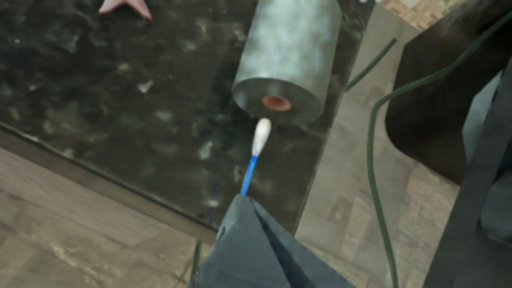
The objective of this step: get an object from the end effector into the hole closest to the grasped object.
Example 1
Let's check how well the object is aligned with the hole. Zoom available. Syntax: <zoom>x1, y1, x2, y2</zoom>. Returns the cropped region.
<zoom>190, 70, 310, 190</zoom>
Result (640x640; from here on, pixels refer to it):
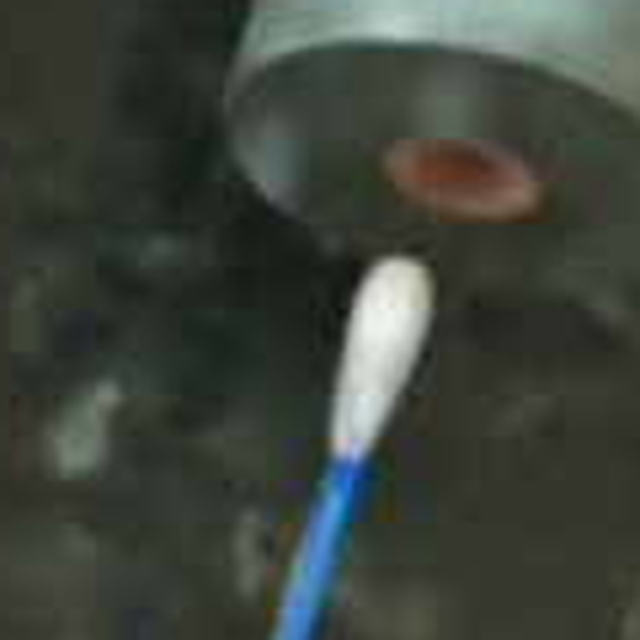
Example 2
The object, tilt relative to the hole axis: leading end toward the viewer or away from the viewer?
Toward
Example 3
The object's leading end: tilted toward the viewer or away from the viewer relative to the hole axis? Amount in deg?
8.9° toward
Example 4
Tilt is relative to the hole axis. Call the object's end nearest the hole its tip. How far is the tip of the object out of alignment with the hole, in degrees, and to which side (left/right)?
2.8 degrees, right
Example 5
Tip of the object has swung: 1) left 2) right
2
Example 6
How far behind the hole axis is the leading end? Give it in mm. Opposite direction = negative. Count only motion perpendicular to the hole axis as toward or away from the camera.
4.3
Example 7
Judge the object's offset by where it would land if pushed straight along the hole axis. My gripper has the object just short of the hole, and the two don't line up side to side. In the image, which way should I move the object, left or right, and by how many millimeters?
Right, 2.5 mm
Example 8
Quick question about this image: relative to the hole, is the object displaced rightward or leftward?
It's displaced leftward.
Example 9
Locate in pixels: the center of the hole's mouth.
[461, 178]
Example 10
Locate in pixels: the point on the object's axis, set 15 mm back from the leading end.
[351, 441]
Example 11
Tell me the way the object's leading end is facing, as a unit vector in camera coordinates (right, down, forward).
[0.29, -0.93, 0.22]
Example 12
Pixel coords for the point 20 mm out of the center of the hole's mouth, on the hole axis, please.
[403, 413]
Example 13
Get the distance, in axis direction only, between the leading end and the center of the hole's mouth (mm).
5.9
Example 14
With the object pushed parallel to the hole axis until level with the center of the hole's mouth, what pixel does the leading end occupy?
[424, 196]
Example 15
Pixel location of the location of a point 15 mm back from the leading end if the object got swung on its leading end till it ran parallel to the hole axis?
[362, 436]
